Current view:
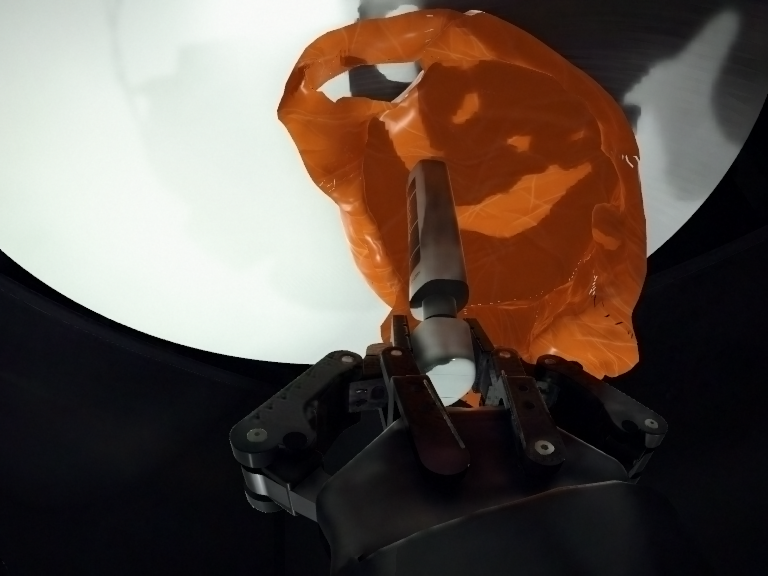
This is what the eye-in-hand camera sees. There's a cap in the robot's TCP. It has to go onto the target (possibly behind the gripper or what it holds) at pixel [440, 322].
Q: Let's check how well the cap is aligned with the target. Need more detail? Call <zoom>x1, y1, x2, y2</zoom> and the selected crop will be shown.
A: <zoom>340, 270, 500, 430</zoom>
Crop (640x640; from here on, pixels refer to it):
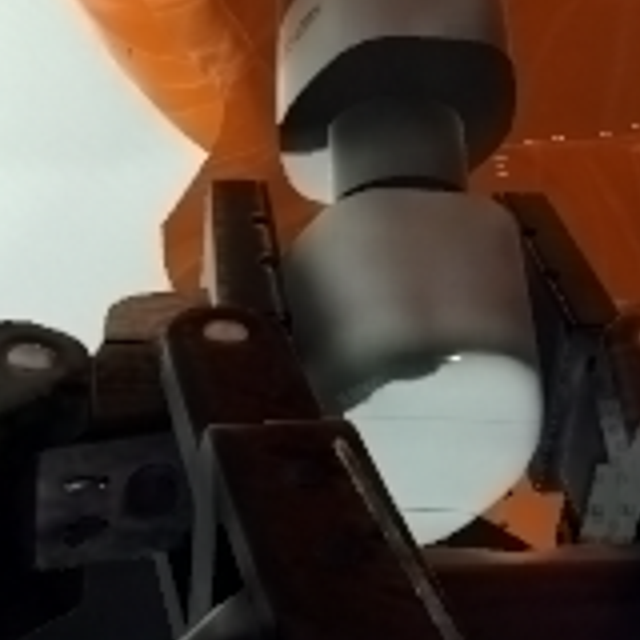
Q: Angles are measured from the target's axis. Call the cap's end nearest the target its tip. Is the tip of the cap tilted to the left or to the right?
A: The tip is tilted to the left.
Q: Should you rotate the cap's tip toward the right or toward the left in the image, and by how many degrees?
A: Toward the right, 2°
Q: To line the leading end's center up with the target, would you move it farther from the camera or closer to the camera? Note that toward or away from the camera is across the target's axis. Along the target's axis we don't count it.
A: Farther
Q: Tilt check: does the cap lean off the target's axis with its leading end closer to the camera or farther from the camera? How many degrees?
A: 13 deg farther
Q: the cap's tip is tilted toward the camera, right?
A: no
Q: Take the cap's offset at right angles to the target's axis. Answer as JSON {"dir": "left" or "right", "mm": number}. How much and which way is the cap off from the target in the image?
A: {"dir": "left", "mm": 2.6}
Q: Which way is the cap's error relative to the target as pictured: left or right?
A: Left
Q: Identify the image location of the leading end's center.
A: (386, 312)
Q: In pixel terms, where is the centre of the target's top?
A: (401, 208)
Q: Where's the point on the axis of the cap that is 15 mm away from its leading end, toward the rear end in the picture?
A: (396, 420)
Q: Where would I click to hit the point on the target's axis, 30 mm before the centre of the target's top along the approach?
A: (414, 431)
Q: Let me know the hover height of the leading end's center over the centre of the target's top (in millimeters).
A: 17.4
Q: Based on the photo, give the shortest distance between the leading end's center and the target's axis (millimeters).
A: 8.5
